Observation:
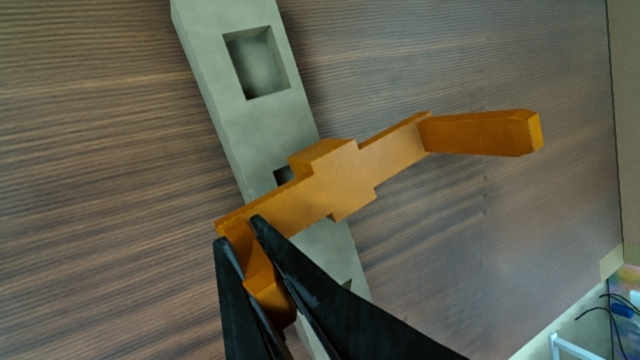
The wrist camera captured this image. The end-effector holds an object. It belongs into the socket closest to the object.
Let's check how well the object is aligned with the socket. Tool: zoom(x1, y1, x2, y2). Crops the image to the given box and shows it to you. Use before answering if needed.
zoom(200, 30, 480, 310)
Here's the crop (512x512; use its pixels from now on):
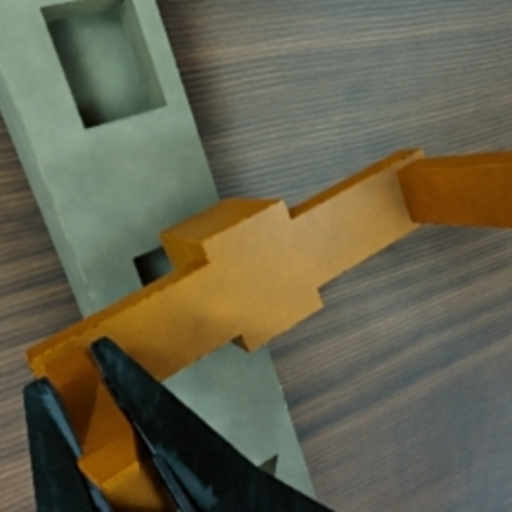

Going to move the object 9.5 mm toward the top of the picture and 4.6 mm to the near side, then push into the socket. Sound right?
No. That move goes the wrong way. Tilt the object's rear end 4° toward the top of the picture, pivoting on its leading end. Roll it 6° clockwise, as seen from its rear end. Move the object 9.5 mm toward the bottom of the picture and 4.6 mm to the near side. Then push it straight in.
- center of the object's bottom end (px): [213, 261]
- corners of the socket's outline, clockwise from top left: [132, 258], [208, 228], [240, 323], [169, 358]
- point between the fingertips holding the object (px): [78, 389]
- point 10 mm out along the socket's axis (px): [203, 296]
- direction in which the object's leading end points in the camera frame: [-0.40, -0.13, 0.91]
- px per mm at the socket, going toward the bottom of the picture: 3.7
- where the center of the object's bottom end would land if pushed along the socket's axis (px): [210, 261]
